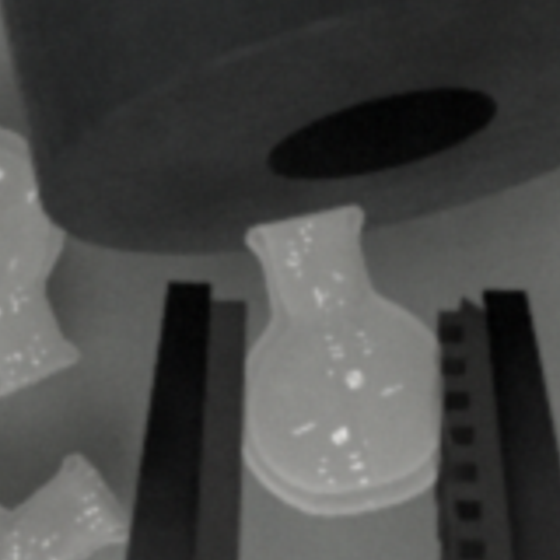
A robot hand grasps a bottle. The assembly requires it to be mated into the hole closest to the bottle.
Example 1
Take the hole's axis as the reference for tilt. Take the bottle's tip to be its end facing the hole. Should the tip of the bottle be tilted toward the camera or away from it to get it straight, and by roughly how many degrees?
Away from the camera, 15°

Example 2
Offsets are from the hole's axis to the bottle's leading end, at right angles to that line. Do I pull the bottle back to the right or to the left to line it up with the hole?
right

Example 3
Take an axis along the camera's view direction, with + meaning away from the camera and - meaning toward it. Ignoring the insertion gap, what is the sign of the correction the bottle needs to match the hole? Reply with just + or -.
+

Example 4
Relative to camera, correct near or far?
Far
